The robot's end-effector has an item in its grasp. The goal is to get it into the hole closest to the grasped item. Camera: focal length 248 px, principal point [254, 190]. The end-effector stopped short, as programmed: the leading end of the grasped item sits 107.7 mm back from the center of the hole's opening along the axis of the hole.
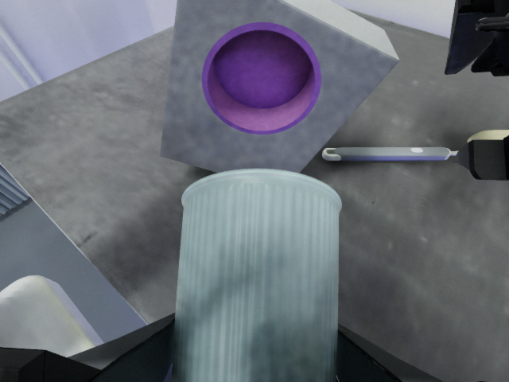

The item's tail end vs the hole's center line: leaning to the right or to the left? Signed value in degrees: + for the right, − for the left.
1

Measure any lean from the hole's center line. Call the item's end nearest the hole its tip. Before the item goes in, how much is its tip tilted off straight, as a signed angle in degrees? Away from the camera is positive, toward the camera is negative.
-8°

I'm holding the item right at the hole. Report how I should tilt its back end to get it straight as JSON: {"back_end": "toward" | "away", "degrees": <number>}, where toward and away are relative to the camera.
{"back_end": "toward", "degrees": 8}
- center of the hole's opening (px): [260, 89]
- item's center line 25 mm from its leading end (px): [257, 254]
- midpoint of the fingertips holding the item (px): [254, 328]
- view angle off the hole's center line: 33 degrees
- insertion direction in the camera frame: [0.06, -0.82, 0.57]
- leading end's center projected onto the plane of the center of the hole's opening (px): [266, 89]
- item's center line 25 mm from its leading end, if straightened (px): [257, 252]
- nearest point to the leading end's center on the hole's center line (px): [250, 207]
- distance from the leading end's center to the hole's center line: 4.9 mm
